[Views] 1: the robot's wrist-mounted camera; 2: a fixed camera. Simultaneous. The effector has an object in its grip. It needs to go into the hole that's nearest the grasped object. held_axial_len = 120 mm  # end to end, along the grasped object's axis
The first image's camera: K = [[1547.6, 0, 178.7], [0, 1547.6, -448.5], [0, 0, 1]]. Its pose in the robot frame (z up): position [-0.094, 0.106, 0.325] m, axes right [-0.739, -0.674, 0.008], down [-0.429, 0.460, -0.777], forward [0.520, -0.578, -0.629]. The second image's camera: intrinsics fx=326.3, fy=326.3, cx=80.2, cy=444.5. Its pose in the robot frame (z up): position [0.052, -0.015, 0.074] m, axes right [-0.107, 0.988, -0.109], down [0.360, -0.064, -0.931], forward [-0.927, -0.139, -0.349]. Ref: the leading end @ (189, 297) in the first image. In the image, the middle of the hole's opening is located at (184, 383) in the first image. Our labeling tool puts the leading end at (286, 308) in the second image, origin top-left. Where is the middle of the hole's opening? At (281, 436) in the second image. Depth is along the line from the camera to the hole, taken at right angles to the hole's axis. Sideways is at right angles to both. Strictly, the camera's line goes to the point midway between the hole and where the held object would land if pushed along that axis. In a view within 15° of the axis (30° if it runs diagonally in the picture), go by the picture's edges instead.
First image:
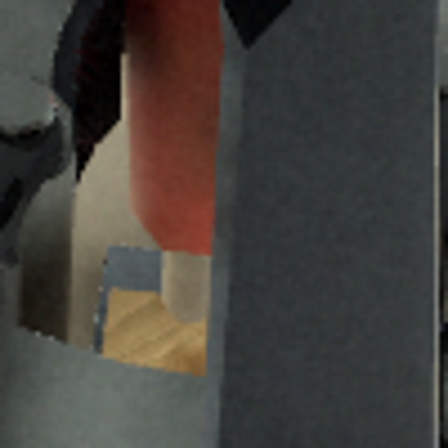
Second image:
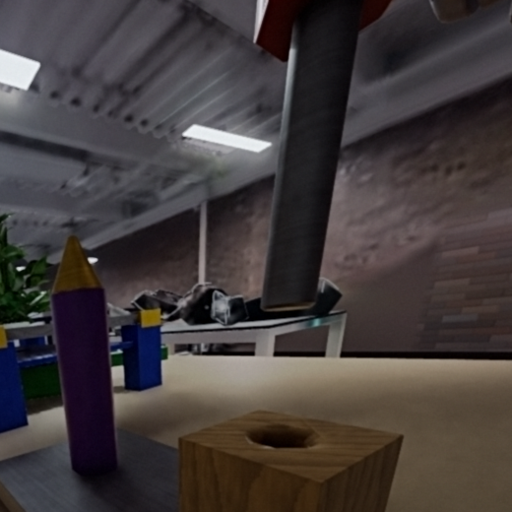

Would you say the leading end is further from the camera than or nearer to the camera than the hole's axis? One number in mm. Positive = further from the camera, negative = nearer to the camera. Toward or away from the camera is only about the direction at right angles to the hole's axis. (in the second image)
-2.3
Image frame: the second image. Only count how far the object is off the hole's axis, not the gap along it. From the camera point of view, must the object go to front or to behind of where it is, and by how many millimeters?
To behind, 2.3 mm
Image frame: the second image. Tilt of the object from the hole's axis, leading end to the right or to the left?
left
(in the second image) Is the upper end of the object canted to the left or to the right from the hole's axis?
right
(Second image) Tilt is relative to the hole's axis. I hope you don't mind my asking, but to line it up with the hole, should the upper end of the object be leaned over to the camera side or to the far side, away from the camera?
Camera side
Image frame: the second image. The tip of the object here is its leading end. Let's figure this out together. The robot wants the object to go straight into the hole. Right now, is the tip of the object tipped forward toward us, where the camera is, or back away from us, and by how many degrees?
Forward toward us, 5 degrees.
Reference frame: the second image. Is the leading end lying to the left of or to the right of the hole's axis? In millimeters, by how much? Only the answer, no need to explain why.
left, 1.5 mm
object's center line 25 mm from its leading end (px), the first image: (192, 235)
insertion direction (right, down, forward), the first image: [-0.01, 0.78, 0.63]
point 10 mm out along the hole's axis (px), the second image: (286, 389)
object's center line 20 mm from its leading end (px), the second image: (304, 177)
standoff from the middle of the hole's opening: 25.3 mm
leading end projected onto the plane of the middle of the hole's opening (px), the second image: (272, 439)
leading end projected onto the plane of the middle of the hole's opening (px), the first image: (187, 367)
